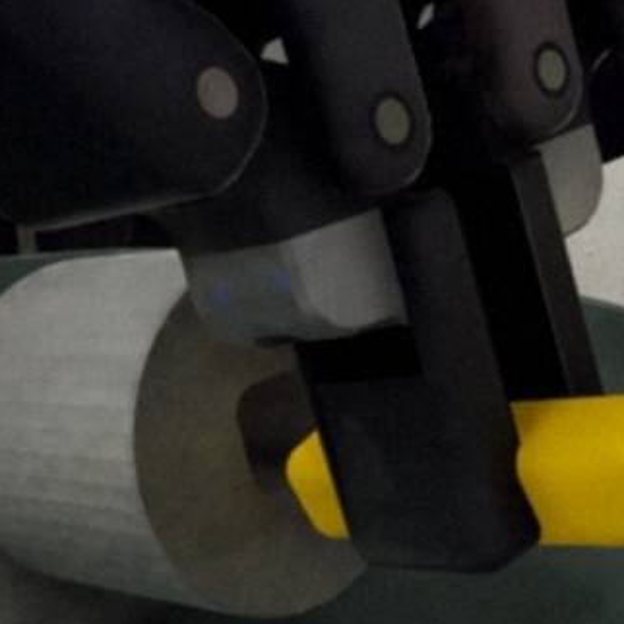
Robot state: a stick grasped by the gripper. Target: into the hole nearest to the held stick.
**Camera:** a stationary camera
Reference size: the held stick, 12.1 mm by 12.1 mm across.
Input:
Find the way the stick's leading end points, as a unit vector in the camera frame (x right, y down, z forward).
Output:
[-0.69, 0.07, 0.72]
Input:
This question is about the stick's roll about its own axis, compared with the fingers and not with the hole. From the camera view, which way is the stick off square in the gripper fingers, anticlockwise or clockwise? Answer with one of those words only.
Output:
anticlockwise
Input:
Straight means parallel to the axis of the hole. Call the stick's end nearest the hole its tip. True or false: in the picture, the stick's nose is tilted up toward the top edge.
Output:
False
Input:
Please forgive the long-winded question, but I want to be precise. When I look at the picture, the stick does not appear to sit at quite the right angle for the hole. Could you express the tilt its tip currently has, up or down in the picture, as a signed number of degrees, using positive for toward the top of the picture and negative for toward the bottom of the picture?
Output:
-4.1°
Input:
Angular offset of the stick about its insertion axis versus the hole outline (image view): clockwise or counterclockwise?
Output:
counterclockwise
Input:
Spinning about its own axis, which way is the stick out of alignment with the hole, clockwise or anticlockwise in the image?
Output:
It's out anticlockwise.
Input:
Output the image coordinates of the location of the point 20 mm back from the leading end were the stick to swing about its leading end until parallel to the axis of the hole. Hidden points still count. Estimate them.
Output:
(446, 486)
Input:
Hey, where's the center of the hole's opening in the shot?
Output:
(287, 429)
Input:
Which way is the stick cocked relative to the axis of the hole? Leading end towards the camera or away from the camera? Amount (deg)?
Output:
1.9° away
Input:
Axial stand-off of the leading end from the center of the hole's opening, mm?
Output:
7.6 mm
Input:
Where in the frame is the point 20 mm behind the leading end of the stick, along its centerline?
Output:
(443, 473)
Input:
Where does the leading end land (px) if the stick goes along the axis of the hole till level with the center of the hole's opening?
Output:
(282, 471)
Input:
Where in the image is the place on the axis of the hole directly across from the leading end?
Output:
(329, 432)
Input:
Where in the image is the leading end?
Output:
(323, 475)
